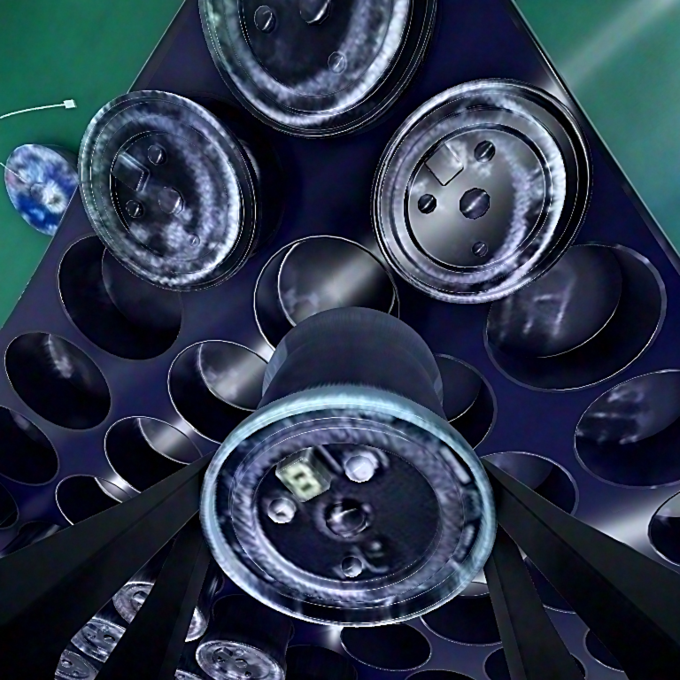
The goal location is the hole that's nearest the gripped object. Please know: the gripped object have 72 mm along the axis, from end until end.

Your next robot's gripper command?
Tilt the gripped object's tail end 4° left and 6° farther from the camera, pivoting on its leading end. Shift the gripped object 23 mm left and 9 mm closer to the camera. Then guide it straight in.
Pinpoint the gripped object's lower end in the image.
[352, 387]
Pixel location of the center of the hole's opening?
[325, 311]
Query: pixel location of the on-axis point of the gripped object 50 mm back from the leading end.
[348, 468]
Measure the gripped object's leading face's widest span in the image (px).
169 px
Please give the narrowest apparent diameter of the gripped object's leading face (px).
150 px
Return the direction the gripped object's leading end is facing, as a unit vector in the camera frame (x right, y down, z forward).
[0.05, -0.36, 0.93]
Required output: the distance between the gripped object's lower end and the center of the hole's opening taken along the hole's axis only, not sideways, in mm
43 mm
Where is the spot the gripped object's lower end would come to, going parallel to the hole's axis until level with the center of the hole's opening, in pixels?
[362, 341]
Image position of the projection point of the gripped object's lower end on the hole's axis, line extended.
[305, 350]
